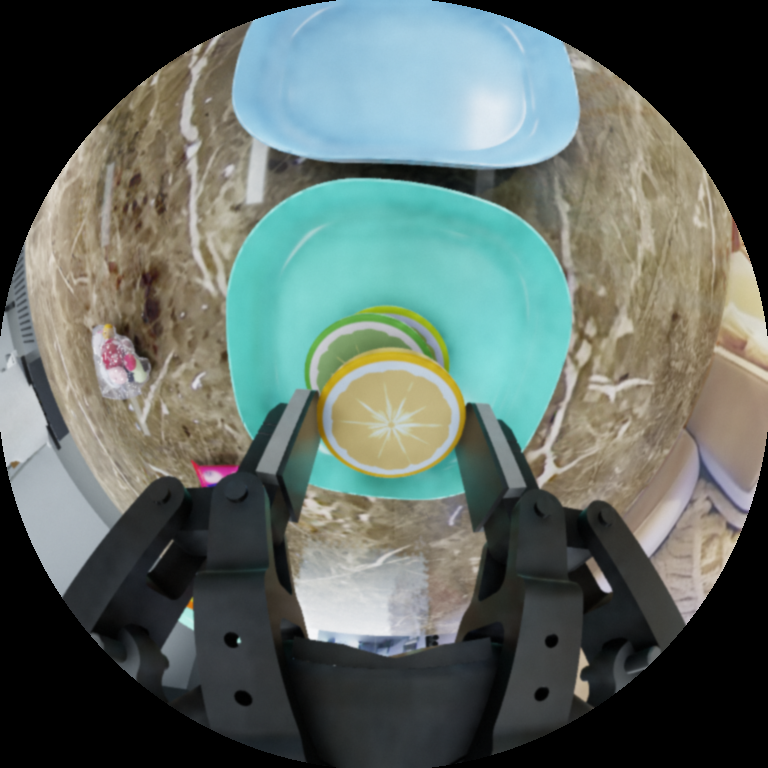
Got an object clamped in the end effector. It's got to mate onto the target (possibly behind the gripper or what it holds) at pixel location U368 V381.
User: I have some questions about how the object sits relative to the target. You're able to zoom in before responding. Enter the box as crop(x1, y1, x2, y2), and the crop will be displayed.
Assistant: crop(270, 220, 550, 500)
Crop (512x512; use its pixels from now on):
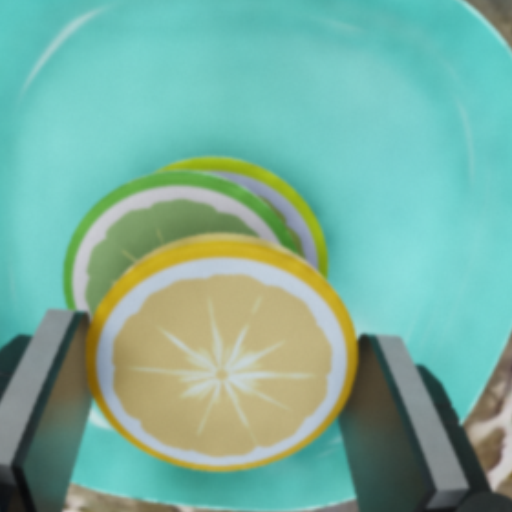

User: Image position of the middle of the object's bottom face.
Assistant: [221, 351]

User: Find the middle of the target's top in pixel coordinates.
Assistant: [180, 295]

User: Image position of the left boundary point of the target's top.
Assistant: [60, 286]

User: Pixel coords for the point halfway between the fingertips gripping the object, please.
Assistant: [222, 376]

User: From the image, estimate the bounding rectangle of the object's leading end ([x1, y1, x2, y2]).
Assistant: [97, 231, 344, 443]

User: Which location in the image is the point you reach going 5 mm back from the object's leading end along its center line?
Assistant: [221, 365]

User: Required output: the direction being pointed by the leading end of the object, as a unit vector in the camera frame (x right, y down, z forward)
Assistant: [0.00, -0.44, 0.90]

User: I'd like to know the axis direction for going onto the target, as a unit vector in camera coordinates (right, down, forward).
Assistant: [0.02, -0.45, 0.89]

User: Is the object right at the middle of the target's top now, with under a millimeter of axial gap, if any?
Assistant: no

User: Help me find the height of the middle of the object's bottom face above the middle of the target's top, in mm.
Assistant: 9.2 mm

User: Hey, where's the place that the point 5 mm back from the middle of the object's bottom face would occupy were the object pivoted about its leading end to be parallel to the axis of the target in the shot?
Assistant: [221, 366]

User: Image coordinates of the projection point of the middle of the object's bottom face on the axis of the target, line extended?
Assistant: [176, 317]

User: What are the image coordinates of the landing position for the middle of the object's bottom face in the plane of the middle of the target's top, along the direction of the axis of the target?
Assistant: [221, 327]

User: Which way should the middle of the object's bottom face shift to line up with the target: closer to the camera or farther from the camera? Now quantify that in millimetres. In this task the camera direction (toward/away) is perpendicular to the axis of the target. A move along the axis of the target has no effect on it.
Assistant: closer, 6.8 mm

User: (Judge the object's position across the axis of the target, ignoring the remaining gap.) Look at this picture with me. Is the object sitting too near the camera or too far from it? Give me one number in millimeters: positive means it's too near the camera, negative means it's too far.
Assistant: -6.8 mm

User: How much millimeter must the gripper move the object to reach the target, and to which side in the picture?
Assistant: 8.9 mm to the left

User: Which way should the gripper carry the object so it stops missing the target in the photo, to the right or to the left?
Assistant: It should carry it to the left.
